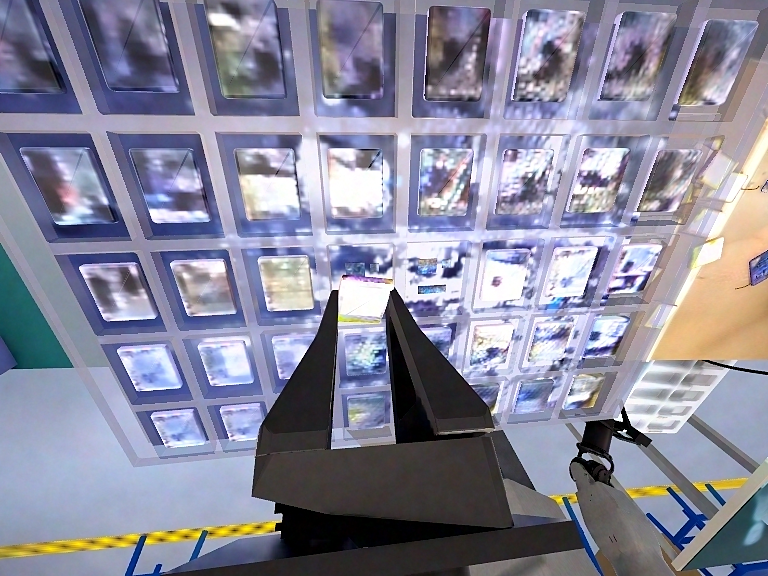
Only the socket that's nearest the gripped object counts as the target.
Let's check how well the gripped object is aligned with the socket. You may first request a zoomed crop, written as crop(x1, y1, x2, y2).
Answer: crop(290, 180, 450, 340)
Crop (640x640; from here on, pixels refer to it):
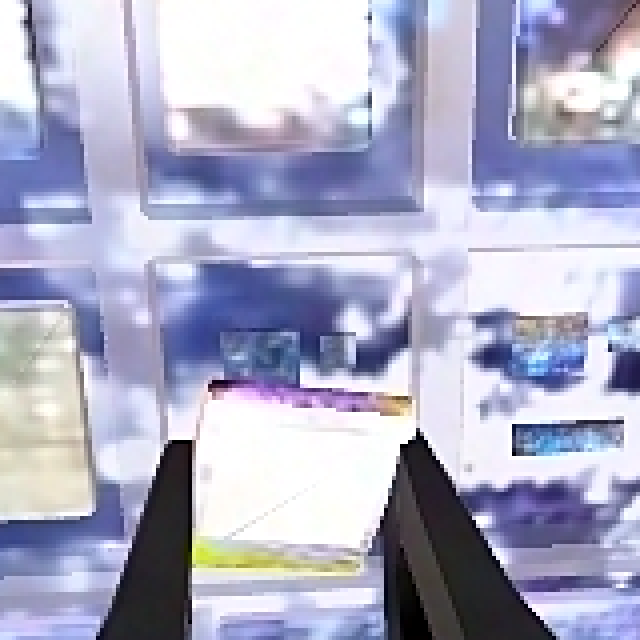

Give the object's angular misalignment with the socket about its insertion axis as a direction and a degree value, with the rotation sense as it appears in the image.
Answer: clockwise 11.4 deg

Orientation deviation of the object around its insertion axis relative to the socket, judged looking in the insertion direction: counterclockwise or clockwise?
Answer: clockwise

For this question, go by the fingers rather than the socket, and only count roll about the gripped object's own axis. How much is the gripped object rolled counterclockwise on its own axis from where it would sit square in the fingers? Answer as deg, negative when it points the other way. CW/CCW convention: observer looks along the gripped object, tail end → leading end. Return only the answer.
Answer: -6.6

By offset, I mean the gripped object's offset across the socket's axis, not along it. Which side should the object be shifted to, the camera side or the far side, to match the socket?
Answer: The camera side, 1.9 mm.

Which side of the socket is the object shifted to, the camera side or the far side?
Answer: The far side, 1.9 mm.

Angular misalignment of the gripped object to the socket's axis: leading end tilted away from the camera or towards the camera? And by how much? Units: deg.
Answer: 21.9° towards

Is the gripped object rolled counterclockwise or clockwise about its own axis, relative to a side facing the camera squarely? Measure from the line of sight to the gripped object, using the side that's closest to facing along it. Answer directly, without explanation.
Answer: Clockwise

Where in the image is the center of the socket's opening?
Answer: [291, 419]

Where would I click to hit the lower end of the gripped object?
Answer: [288, 468]

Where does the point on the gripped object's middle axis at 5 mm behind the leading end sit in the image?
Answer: [290, 497]

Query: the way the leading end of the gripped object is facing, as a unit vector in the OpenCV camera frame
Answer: [-0.11, -0.74, 0.67]

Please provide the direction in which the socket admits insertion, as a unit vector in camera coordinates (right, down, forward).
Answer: [-0.11, -0.43, 0.90]

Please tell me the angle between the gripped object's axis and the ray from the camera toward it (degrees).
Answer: 49.4

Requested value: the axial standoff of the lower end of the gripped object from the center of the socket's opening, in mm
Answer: 11.0

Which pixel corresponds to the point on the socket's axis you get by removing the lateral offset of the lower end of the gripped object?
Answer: [294, 454]

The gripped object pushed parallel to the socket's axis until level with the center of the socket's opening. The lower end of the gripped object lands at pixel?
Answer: [285, 432]

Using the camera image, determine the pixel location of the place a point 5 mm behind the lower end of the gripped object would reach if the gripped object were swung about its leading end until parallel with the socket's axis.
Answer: [290, 486]

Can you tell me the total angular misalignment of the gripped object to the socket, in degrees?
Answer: 22.0
